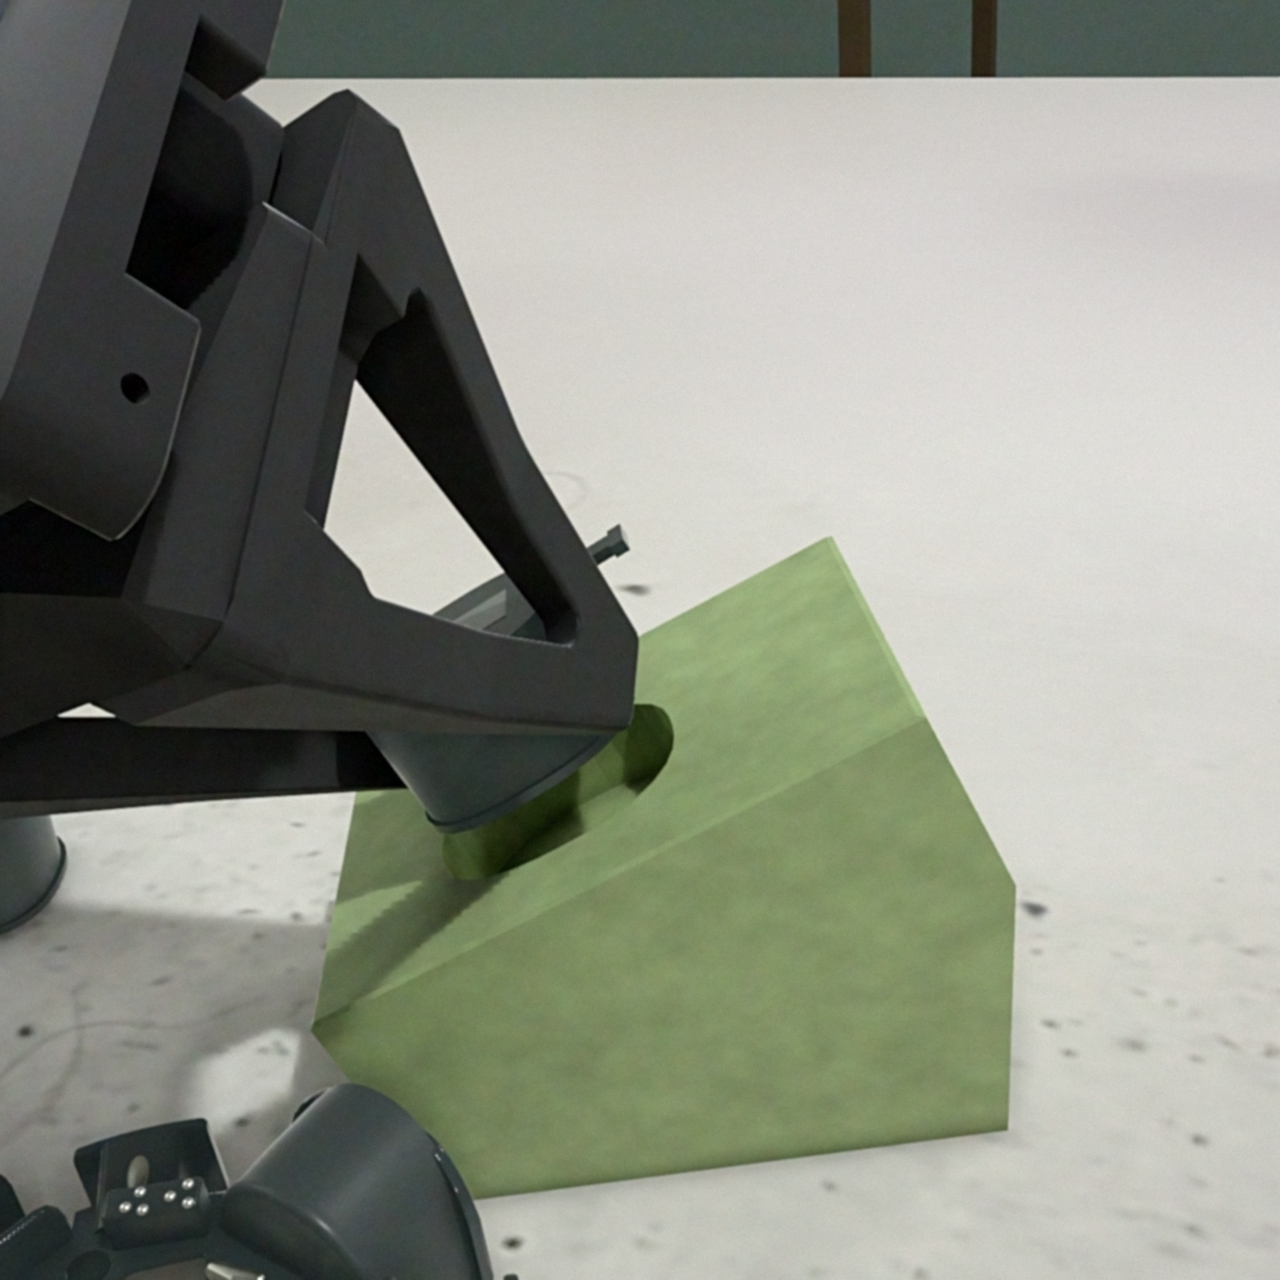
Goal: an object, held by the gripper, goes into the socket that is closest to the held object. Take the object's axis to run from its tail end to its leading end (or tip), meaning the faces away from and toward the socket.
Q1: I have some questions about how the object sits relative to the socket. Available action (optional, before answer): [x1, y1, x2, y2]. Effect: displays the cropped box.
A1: [420, 590, 800, 970]
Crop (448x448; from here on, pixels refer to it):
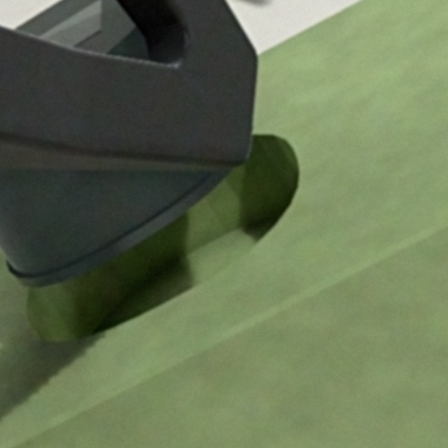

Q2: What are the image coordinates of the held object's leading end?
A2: (132, 191)

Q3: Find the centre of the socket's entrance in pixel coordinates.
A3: (160, 233)

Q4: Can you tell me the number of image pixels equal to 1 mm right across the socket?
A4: 8.5

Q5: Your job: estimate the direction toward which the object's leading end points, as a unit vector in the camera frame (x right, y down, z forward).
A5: [0.52, 0.78, 0.35]

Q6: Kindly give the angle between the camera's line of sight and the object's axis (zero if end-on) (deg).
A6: 68.4

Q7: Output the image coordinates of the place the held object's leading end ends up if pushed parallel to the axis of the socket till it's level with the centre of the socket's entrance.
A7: (160, 234)

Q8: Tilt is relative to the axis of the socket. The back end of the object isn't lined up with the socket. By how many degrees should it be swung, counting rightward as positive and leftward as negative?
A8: +2.4°

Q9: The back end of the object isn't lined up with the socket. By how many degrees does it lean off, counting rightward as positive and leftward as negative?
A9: -2.4°

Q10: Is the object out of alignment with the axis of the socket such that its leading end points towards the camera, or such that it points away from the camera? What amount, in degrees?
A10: 2.1° towards

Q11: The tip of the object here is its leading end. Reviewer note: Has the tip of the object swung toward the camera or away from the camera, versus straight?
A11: The tip has swung 2.1° toward the camera.
